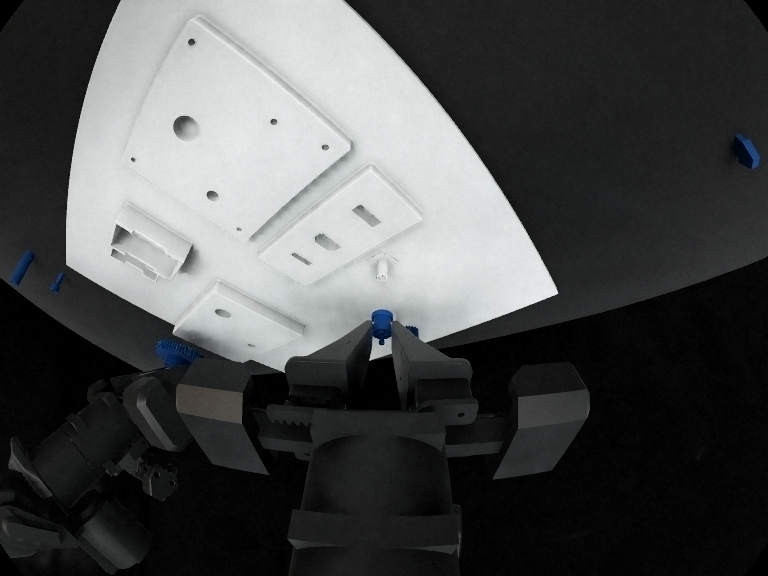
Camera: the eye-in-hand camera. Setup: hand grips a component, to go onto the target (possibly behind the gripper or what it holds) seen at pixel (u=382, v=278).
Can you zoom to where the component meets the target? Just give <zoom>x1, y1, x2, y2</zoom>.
<zoom>310, 230, 440, 360</zoom>
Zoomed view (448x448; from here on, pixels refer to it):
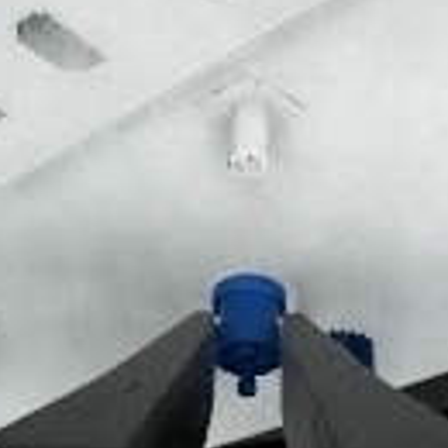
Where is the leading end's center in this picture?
[249, 293]
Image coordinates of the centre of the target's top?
[248, 165]
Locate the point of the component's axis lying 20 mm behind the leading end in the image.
[247, 384]
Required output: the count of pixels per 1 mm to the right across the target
4.8
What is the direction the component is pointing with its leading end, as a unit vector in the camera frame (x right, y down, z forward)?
[0.02, -0.78, 0.62]
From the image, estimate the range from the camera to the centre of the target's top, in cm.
22.9 cm
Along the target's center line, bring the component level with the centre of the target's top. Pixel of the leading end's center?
[252, 165]
